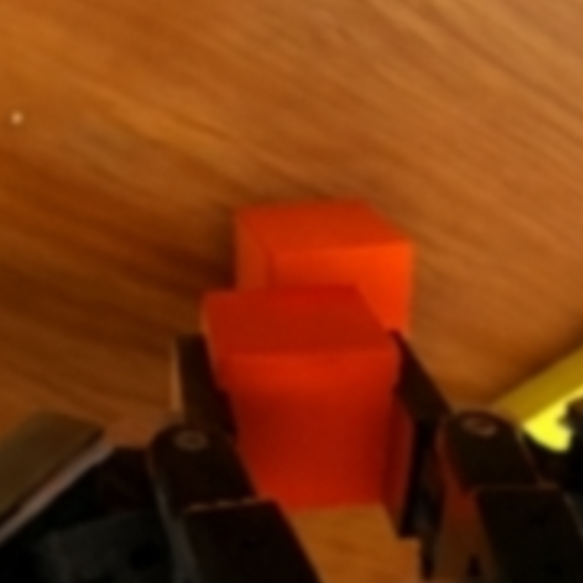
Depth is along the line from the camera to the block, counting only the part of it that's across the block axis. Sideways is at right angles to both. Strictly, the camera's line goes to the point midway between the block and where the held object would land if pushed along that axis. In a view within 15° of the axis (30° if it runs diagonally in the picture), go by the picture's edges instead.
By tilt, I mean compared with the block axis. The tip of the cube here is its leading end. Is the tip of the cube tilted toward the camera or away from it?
away
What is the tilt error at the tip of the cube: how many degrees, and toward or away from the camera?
5° away from the camera
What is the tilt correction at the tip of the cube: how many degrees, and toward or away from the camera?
5° toward the camera
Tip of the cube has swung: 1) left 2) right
2
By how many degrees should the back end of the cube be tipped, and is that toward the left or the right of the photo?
4°, toward the right.
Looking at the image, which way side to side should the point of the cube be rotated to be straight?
Left
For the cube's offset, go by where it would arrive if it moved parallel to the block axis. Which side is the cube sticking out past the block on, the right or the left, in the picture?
left
